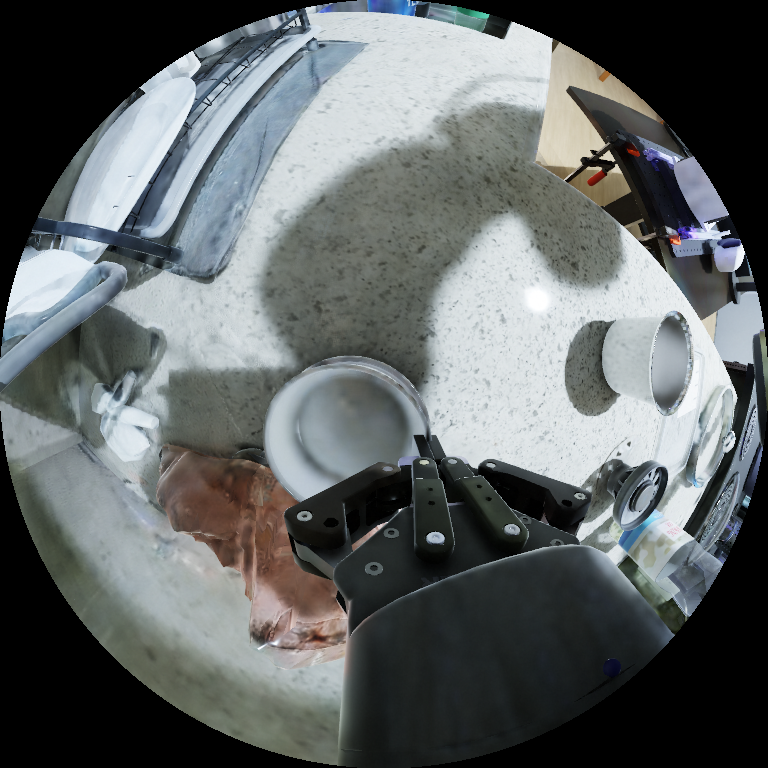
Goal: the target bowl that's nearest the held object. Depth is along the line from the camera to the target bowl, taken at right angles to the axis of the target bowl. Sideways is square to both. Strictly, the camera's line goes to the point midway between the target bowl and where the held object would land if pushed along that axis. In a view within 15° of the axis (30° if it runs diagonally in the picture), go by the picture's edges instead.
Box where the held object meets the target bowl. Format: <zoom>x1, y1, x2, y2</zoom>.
<zoom>220, 280, 500, 560</zoom>
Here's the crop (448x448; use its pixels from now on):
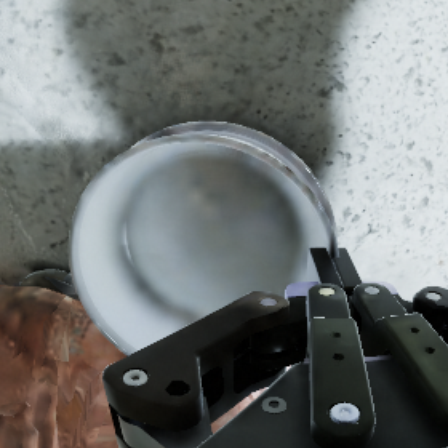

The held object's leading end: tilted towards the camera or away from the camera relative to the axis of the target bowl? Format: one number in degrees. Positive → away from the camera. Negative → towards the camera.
-2

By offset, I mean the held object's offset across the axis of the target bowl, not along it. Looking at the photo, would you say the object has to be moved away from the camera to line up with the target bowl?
Yes

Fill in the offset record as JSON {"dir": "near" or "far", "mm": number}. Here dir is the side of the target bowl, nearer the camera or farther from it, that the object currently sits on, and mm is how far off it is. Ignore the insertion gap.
{"dir": "near", "mm": 12.3}
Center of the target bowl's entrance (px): [209, 250]
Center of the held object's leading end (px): [212, 237]
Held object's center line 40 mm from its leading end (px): [198, 274]
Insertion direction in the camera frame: [0.02, -0.18, 0.98]
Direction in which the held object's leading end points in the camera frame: [0.03, -0.20, 0.98]
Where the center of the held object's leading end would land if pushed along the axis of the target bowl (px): [215, 229]
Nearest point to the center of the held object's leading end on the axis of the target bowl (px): [205, 259]
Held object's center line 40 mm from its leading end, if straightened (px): [198, 271]
